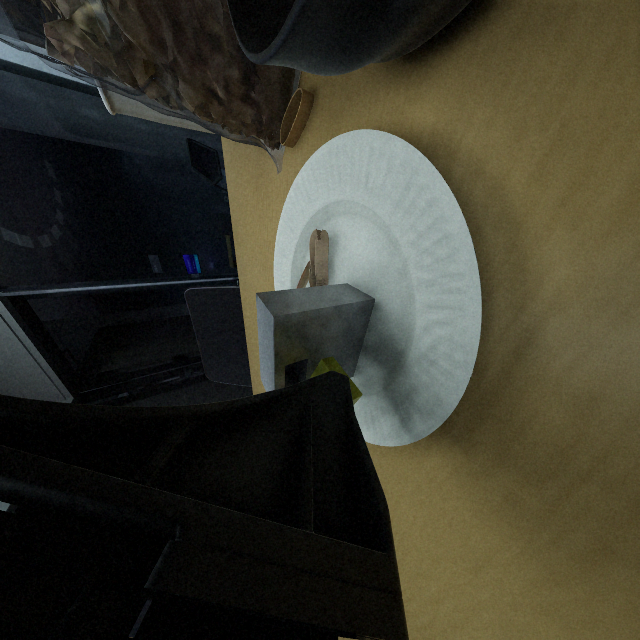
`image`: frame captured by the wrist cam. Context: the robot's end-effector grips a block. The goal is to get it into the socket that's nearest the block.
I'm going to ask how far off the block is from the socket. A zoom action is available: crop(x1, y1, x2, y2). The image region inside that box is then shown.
crop(270, 320, 390, 440)
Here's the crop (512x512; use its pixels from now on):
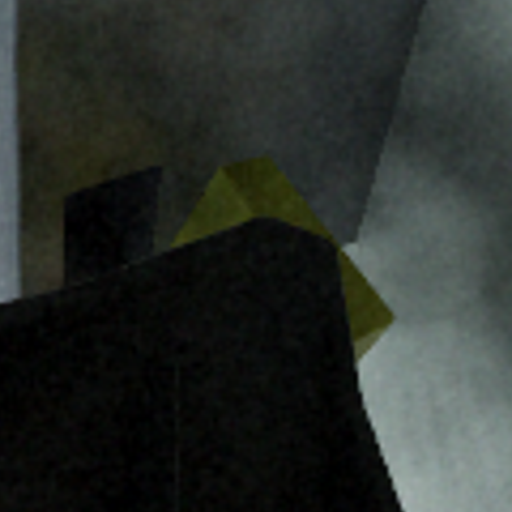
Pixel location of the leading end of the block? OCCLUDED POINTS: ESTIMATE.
[210, 211]
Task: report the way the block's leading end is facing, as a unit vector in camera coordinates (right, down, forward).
[-0.54, -0.63, 0.56]
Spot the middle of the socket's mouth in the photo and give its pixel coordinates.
[110, 249]
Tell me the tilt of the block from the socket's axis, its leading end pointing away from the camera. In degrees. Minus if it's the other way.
-12
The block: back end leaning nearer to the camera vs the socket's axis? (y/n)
No
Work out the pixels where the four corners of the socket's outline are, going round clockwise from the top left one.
[64, 194], [162, 163], [147, 296], [60, 331]
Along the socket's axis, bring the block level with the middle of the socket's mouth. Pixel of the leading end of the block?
[195, 192]
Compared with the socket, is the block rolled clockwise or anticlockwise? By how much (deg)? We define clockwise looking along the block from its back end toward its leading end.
Clockwise, 15°
